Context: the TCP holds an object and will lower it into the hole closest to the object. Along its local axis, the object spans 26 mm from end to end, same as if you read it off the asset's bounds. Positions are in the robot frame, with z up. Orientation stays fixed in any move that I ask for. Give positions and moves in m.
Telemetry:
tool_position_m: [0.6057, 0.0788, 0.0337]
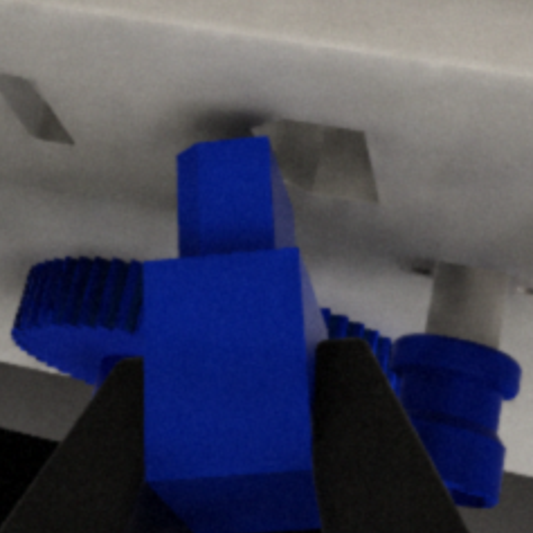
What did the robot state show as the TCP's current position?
[0.6057, 0.0788, 0.0337]
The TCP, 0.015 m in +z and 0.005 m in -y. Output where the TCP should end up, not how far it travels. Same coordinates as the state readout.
[0.6057, 0.0738, 0.0487]
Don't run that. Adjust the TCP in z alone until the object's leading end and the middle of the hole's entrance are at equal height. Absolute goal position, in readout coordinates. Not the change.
[0.6057, 0.0788, 0.0291]
